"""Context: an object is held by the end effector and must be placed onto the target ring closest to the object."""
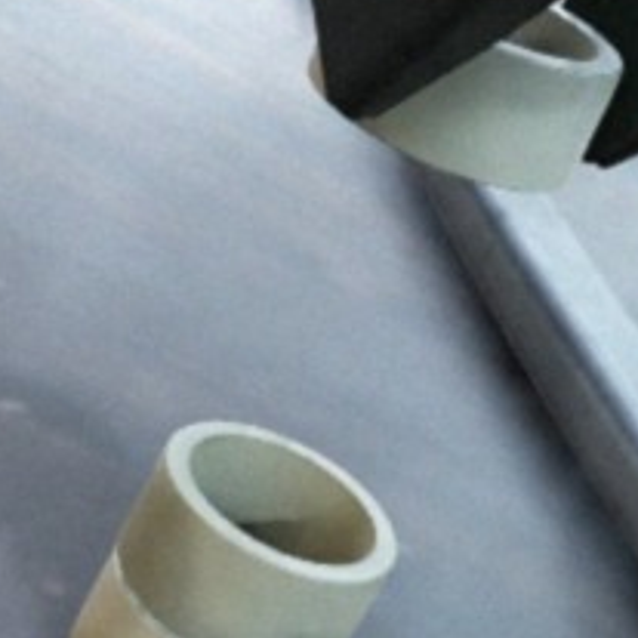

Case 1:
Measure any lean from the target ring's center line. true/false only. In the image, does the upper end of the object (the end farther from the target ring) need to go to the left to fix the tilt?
false
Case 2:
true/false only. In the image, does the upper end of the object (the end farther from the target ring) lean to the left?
true
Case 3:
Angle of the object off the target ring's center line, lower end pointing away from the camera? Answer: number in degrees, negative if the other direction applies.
2
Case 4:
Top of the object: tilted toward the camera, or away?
Toward
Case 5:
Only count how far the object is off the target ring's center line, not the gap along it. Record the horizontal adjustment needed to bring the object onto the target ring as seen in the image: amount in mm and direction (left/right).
3 mm right
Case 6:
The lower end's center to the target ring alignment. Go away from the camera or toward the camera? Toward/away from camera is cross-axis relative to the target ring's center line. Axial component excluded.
away
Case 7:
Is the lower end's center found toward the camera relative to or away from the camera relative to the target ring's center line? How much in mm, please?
toward, 3 mm
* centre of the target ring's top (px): [284, 497]
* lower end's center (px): [439, 122]
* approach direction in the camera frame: [-0.46, 0.81, 0.36]
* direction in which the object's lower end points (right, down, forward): [-0.38, 0.83, 0.40]
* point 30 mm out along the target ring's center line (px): [454, 190]
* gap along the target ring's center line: 35 mm
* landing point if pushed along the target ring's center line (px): [239, 490]
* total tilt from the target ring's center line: 5°
